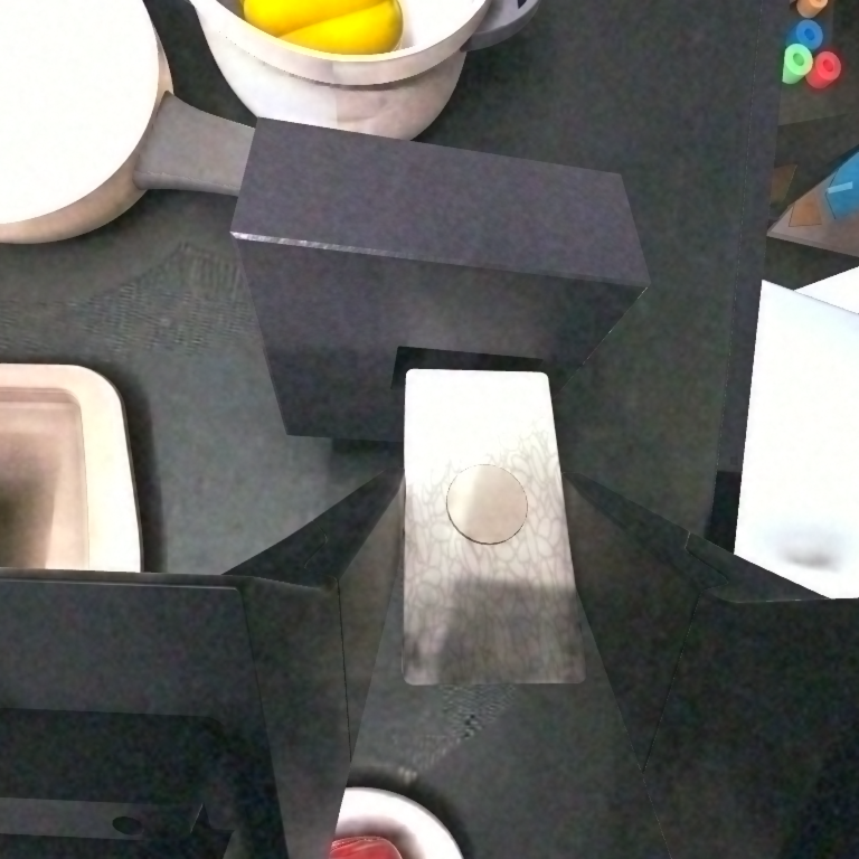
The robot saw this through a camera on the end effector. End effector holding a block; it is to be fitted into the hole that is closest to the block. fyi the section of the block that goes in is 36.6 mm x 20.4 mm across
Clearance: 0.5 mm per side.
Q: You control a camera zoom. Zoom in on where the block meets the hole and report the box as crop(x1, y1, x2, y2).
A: crop(140, 220, 650, 730)
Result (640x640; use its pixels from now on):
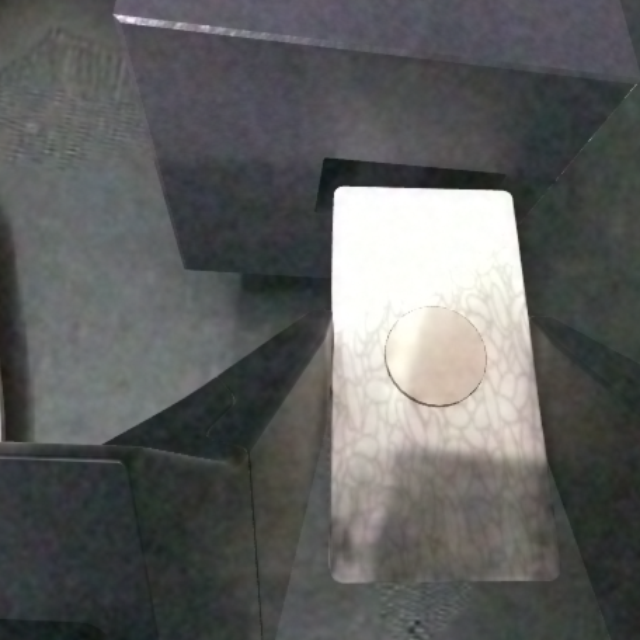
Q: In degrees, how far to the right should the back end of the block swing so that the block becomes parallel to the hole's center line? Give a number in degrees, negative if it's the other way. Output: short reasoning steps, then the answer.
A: Leading end at [416, 211]
50 mm back along its center line: [429, 450]
If it were straight, that would be at [429, 449]
The difference has a component of 0.4 px to the left
At about 5.52 px/mm, that's 0.4 / 5.52 = 0.1 mm
Its back end leans asin(0.1 / 50) = 0° that way
Final answer: 0
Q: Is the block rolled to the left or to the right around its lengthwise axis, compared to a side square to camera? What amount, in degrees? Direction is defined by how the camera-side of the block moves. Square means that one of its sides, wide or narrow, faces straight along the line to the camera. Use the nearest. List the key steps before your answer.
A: Across its leading end, its midline runs from [333, 209] to [498, 214]
Square to the camera, that would run from [334, 216] to [501, 206]
So it's rolled about 10° to the right
Final answer: Right, 10°
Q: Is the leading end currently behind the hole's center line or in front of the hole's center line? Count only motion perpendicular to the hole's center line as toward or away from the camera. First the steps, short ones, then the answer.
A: Leading end at [416, 211], hole at [405, 194]
Gap along the axis ≈ 2.4 mm
Pushed straight in, it lands at [416, 202]
Its miss has a component of 8.7 px away from the viewer
Scale that way ≈ 2.41 px/mm
Offset = 8.7 / 2.41 = 3.6 mm
Final answer: Behind
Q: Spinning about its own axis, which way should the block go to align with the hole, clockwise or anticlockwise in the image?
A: It should go clockwise.
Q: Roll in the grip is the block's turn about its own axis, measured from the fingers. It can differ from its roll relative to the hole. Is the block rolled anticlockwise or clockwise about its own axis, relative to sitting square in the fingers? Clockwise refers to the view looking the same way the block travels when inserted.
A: Clockwise
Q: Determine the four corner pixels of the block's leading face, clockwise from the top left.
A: [334, 183], [512, 189], [486, 235], [332, 231]
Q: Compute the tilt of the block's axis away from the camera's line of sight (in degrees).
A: 60°
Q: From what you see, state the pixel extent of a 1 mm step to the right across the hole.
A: 4.7
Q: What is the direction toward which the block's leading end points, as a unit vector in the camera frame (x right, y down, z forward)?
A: [-0.01, -0.91, 0.42]
